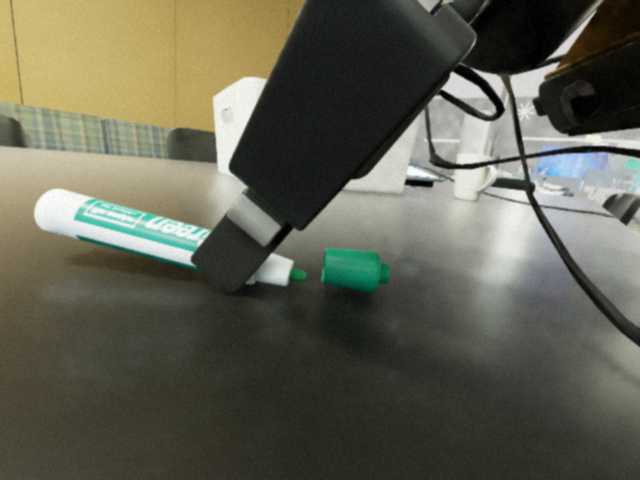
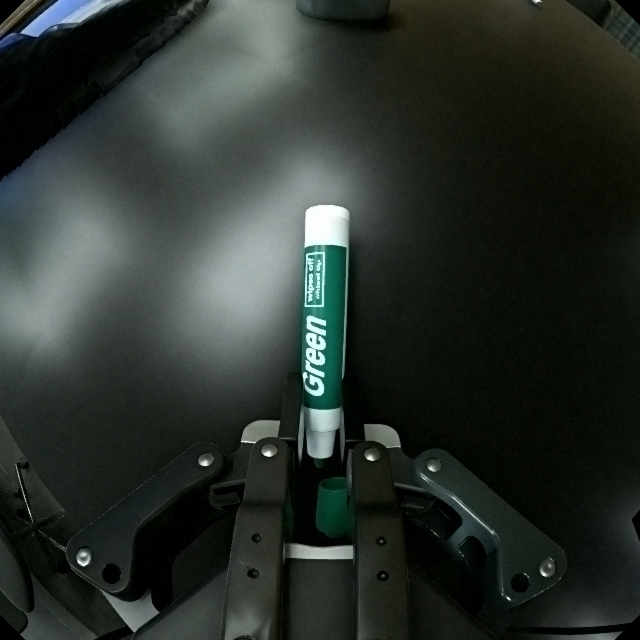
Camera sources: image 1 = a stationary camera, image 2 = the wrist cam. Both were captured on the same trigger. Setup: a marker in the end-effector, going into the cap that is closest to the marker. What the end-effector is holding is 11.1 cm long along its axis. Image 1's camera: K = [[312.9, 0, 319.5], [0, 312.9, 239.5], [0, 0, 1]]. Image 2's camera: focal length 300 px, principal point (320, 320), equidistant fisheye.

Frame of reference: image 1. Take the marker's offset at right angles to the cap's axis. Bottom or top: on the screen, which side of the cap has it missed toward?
bottom

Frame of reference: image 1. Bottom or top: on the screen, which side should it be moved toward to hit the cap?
top

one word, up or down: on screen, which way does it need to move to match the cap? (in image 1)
up

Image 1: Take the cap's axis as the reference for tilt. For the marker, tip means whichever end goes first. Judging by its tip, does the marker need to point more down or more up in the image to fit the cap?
up

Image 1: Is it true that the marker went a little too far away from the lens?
No

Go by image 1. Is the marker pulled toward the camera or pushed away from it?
pulled

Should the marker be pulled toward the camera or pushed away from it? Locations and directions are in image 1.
pushed
